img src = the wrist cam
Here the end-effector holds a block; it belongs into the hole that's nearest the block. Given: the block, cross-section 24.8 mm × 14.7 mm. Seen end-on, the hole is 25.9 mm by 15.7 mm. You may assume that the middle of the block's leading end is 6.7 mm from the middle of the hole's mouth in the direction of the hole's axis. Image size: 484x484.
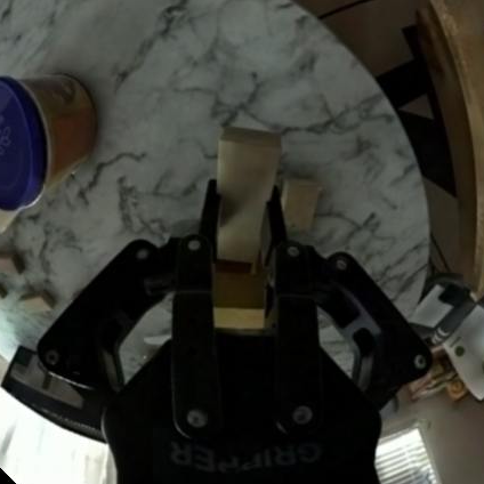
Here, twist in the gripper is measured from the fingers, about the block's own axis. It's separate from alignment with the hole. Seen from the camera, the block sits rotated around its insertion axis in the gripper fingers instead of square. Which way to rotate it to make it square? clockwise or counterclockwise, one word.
counterclockwise
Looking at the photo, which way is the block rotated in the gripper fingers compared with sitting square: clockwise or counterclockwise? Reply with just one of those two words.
clockwise
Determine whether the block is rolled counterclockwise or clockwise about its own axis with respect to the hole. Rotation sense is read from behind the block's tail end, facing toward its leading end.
Clockwise
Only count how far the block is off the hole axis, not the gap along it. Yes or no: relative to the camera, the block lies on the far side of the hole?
Yes
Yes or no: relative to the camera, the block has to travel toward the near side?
Yes
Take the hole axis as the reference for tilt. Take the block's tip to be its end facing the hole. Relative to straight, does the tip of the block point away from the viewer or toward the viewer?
toward
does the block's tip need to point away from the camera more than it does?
yes
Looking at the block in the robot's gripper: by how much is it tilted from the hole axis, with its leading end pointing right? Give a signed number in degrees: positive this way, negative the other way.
1
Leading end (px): (236, 252)
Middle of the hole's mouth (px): (234, 262)
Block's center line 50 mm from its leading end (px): (245, 184)
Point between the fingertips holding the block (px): (241, 195)
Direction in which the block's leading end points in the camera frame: [-0.15, 0.72, 0.68]
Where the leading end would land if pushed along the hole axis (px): (235, 258)
